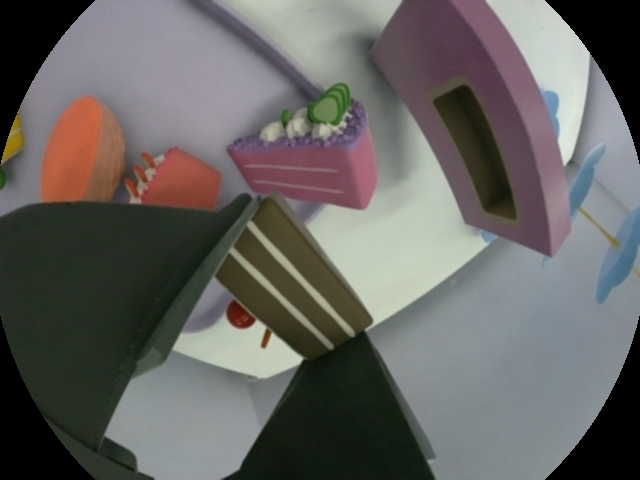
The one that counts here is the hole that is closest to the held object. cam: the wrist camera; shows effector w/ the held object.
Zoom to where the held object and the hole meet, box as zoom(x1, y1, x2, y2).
zoom(230, 0, 620, 390)
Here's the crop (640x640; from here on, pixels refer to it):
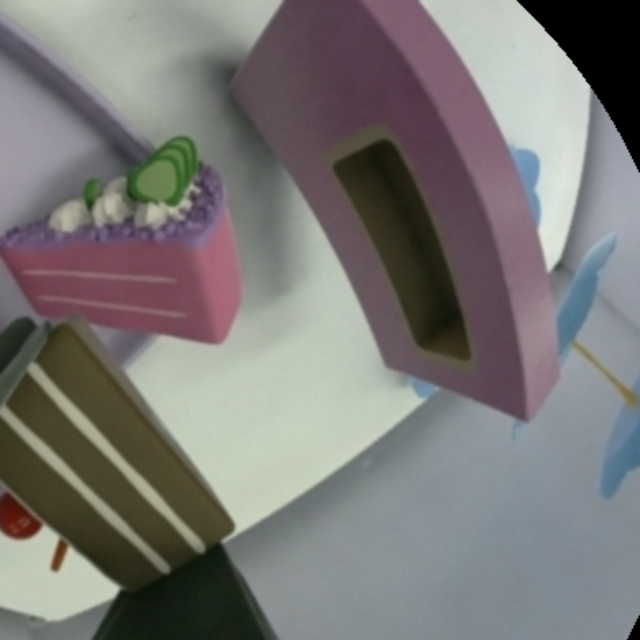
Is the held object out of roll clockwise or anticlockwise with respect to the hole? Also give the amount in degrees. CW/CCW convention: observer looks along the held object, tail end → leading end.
Clockwise, 2.7°
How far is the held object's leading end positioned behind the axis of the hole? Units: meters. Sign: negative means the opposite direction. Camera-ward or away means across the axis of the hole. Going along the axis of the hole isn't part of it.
-0.0016
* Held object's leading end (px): [161, 422]
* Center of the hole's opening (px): [411, 258]
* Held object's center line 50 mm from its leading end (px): [10, 527]
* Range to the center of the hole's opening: 11.8 cm
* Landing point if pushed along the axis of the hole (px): [407, 246]
